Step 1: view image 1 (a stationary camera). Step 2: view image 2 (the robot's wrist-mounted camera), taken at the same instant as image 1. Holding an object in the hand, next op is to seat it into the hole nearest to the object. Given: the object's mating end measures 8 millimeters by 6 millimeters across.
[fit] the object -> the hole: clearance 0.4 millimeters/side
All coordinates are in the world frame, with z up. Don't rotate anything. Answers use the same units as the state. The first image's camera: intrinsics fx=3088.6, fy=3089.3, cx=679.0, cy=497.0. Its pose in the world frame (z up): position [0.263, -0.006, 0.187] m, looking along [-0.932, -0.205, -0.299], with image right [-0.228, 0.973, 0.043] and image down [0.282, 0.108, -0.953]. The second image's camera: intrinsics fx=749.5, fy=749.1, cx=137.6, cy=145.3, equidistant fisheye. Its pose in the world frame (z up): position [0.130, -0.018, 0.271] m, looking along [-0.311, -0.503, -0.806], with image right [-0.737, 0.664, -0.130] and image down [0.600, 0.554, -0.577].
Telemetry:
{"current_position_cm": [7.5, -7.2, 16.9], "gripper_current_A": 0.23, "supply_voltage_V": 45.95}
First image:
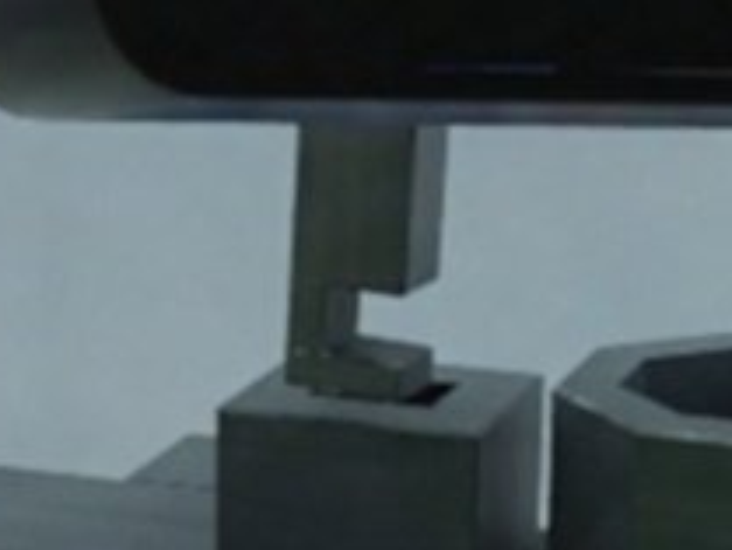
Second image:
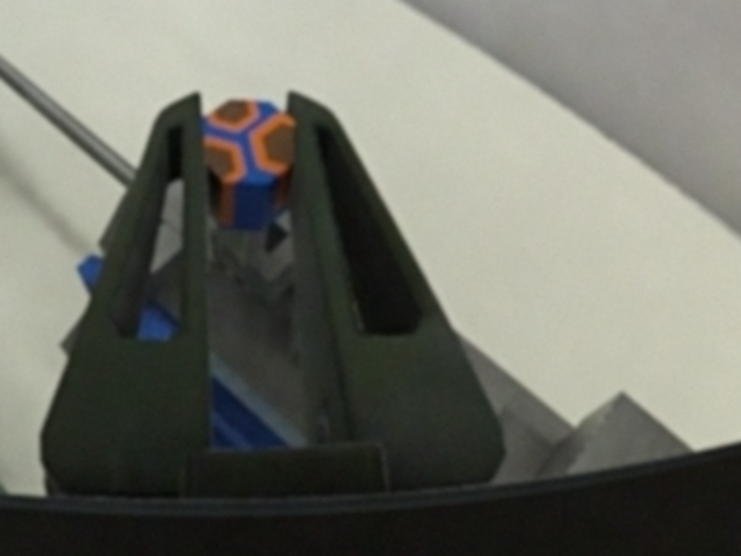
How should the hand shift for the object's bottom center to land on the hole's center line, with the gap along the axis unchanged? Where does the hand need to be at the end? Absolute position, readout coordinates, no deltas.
[6.6, -7.3, 16.9]
